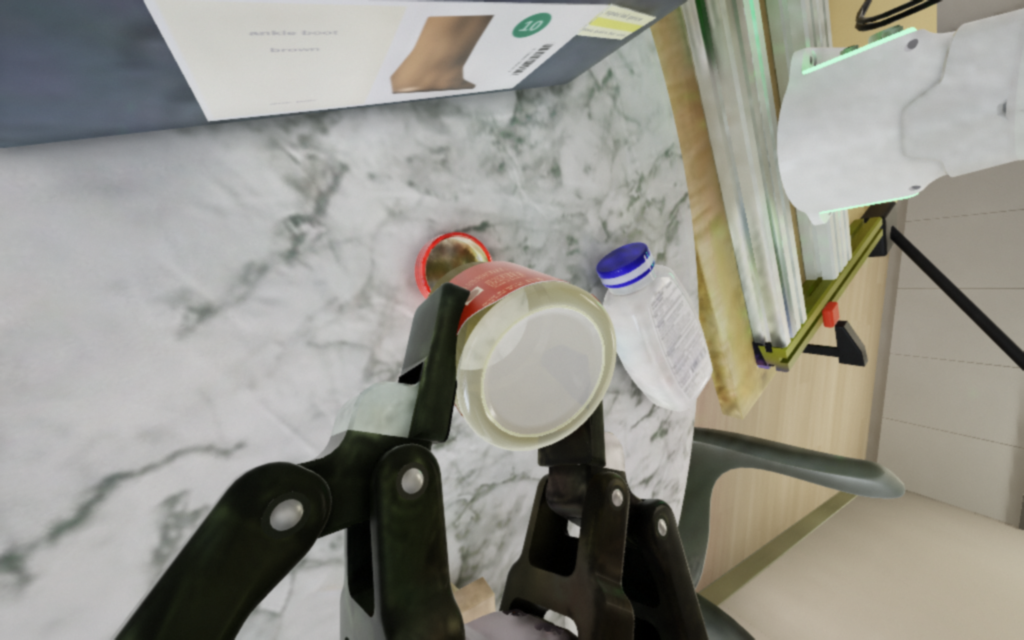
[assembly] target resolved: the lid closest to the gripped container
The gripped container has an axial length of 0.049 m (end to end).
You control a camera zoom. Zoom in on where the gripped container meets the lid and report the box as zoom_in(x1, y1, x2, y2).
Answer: zoom_in(180, 40, 640, 500)
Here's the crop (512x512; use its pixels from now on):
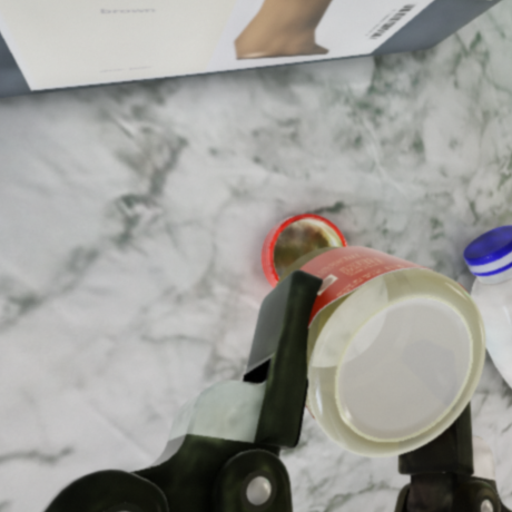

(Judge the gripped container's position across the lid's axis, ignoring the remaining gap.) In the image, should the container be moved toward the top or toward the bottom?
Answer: Top

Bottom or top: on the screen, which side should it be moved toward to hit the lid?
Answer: top

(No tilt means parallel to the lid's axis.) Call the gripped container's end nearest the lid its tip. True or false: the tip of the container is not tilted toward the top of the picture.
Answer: False

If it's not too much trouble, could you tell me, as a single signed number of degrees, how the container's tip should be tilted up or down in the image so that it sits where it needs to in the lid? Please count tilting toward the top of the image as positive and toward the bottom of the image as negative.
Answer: -12°

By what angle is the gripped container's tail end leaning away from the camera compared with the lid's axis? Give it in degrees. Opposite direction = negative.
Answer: -6

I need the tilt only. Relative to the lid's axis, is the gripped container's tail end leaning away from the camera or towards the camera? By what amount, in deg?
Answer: 6 deg towards

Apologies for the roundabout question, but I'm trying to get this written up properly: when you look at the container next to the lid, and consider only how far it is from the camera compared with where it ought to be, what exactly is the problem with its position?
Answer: It's too close to the camera

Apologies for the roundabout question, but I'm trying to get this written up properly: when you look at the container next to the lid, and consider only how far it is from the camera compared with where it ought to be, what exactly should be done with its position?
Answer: Move it farther from the camera

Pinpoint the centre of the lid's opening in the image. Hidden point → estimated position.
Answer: [312, 258]

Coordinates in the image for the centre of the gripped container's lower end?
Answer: [332, 309]

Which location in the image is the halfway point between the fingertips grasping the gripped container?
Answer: [369, 311]

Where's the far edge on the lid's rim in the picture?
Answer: [347, 260]

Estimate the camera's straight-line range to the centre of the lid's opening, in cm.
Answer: 20.1 cm

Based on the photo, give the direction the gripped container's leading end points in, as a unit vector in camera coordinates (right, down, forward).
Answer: [-0.43, -0.29, 0.86]

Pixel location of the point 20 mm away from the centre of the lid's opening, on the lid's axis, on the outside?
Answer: [330, 256]

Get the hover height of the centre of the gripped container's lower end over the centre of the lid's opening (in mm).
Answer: 70.5

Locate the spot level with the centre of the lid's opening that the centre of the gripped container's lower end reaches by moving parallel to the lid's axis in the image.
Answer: [264, 298]
